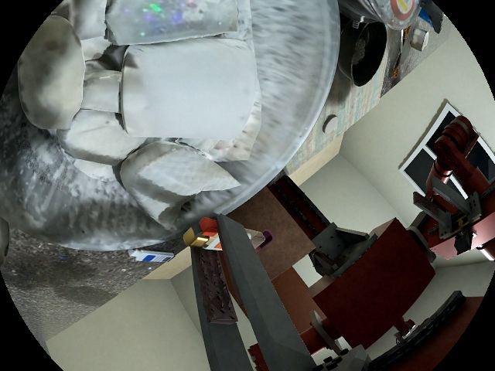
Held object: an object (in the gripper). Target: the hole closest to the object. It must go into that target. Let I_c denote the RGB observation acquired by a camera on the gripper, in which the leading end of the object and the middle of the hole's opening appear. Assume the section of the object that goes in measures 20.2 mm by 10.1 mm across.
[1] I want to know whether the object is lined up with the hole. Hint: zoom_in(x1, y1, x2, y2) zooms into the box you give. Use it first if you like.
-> zoom_in(170, 210, 270, 310)
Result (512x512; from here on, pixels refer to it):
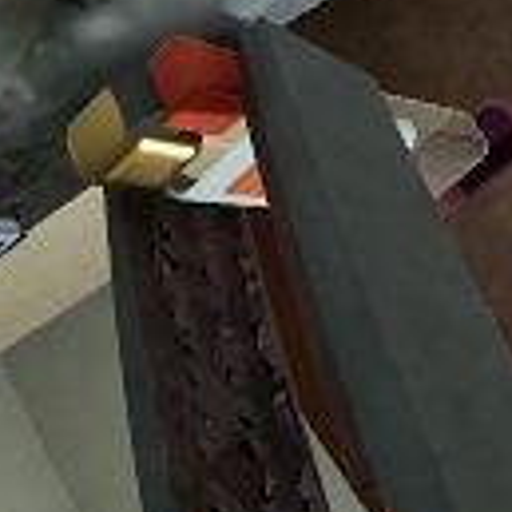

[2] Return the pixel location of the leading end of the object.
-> (442, 163)

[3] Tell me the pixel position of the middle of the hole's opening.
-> (469, 156)

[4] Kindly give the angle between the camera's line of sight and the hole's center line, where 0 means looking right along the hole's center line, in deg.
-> 14.7

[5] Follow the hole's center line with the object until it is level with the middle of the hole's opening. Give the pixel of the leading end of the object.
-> (468, 170)

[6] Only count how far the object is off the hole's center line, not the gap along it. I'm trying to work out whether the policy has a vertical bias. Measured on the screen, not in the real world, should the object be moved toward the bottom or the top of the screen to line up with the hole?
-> Top

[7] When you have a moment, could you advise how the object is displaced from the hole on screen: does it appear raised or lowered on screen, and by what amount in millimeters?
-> Lowered, 2.7 mm

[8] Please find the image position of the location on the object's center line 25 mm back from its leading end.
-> (359, 152)

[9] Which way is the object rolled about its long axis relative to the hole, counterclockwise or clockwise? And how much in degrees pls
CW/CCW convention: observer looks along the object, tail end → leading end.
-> 0.4° counterclockwise
